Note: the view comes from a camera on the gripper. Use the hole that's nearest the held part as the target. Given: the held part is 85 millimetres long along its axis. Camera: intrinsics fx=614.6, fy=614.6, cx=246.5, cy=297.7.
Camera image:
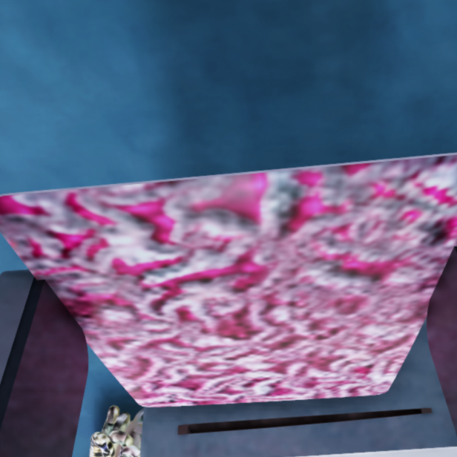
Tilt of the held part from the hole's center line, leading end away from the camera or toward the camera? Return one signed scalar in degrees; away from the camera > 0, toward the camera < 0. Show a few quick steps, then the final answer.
Leading end at (263, 401)
50 mm back along its center line: (253, 311)
If it were straight, that would be at (240, 259)
The difference has a component of 49.0 px toward the camera
At about 4.82 px/mm, that's 49.0 / 4.82 = 10.2 mm
Its back end leans asin(10.2 / 50) = 12° that way, so its leading end points away from the camera
Answer: 12
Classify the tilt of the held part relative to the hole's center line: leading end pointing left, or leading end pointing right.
Left
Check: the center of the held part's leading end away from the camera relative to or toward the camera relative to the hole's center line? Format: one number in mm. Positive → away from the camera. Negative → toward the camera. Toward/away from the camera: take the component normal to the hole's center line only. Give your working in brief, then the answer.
Leading end at (263, 401), hole at (303, 420)
Gap along the axis ≈ 12.5 mm
Pushed straight in, it lands at (266, 424)
Its miss has a component of 0.8 px toward the camera
Scale that way ≈ 3.73 px/mm
Offset = 0.8 / 3.73 = 0.2 mm
Answer: -0.2
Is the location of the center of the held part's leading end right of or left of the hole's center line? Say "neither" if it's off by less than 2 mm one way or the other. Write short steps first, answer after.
Leading end at (263, 401), hole at (303, 420)
Gap along the axis ≈ 12.5 mm
Pushed straight in, it lands at (266, 424)
Its miss has a component of 36.8 px left
Scale that way ≈ 4.06 px/mm
Offset = 36.8 / 4.06 = 9.1 mm
Answer: Left
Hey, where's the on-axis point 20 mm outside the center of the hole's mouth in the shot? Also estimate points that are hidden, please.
(301, 380)
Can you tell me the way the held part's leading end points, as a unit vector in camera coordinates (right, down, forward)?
[0.06, 0.43, 0.90]
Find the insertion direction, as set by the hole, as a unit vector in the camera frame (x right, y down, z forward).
[0.09, 0.60, 0.79]
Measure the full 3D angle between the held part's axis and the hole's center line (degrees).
12°
